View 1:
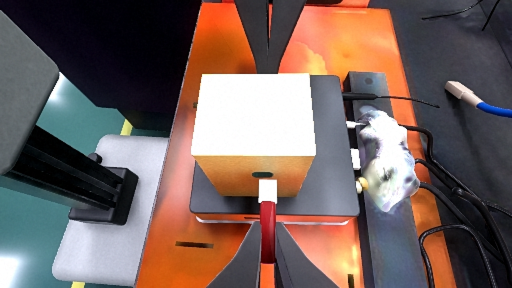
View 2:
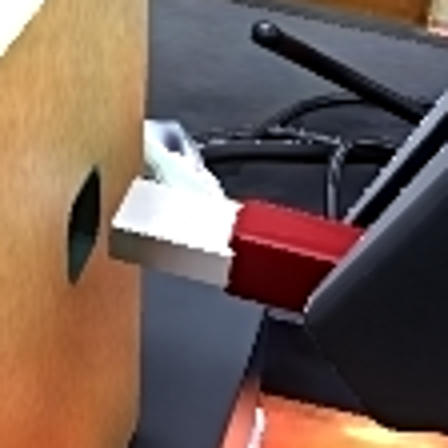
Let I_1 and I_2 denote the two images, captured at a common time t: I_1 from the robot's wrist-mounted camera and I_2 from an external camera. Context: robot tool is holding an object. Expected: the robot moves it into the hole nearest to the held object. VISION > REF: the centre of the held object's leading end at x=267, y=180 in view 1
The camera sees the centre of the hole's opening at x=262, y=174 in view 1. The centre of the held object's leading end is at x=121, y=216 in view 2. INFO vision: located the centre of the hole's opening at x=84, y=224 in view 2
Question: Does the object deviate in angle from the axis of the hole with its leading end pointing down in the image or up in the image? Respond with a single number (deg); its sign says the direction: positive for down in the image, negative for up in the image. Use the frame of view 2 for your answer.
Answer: -3.0

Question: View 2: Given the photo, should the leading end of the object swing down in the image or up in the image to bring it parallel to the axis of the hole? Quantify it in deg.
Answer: Down, 3.0 degrees

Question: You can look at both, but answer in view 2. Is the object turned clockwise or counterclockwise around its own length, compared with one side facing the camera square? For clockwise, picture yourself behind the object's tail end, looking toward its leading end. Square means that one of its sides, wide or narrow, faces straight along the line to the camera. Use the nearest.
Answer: Counterclockwise

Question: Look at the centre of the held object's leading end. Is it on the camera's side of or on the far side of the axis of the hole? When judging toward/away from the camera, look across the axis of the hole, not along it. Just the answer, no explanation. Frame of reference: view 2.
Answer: Far side

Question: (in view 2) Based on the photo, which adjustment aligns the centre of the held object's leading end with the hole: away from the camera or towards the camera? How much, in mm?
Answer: Towards, 2.0 mm

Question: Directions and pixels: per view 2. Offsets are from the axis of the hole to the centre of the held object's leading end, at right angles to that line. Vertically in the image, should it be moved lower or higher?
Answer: Lower
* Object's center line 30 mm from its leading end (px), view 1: x=267, y=252
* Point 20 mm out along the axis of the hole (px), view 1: x=262, y=220
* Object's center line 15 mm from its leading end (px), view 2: x=289, y=260
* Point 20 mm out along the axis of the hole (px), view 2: x=315, y=271
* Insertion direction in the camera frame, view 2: [-0.98, -0.20, -0.01]
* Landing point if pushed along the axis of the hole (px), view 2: x=93, y=210
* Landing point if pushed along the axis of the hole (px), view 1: x=267, y=175
